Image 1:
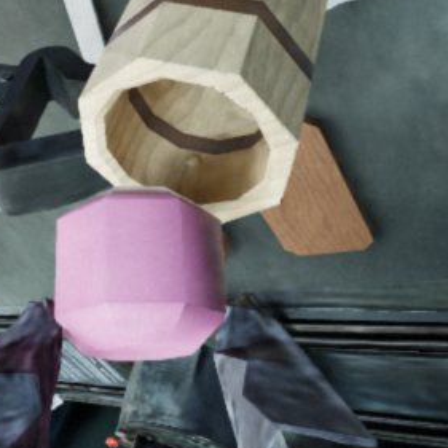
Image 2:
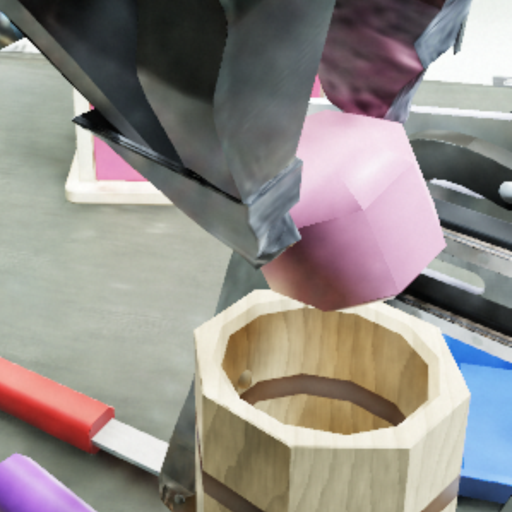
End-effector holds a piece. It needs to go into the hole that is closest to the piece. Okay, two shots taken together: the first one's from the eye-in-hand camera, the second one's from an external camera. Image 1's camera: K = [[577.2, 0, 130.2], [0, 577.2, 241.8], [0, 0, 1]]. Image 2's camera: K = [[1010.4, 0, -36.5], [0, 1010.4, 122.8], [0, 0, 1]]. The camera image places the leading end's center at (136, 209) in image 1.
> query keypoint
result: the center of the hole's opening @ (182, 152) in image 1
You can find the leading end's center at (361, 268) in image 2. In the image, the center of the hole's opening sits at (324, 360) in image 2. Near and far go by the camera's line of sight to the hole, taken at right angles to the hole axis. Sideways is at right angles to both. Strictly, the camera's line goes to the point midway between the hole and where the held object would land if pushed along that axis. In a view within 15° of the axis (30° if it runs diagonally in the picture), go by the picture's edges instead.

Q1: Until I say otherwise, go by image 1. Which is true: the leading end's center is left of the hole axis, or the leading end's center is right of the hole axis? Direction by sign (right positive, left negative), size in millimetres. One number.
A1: -4

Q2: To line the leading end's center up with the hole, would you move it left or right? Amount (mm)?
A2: right, 4 mm

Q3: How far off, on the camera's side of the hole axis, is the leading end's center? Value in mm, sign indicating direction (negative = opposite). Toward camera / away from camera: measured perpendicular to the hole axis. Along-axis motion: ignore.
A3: 3

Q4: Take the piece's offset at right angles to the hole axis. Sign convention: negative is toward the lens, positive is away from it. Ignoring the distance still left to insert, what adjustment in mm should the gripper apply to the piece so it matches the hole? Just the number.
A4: 3

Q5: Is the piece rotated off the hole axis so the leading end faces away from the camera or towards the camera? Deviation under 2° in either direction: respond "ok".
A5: towards

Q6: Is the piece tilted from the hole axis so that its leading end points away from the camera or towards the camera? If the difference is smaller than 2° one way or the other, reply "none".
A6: towards

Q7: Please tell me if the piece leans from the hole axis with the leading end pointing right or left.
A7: left

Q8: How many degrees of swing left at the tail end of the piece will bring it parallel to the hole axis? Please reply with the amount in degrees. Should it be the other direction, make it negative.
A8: 20
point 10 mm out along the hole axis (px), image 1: (169, 190)
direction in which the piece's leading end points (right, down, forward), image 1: [-0.02, -0.93, 0.36]
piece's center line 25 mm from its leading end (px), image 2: (306, 146)
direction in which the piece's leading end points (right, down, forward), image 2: [0.48, 0.80, 0.37]
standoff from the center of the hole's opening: 18 mm
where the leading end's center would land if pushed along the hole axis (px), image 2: (355, 359)
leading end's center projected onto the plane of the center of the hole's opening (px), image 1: (164, 136)
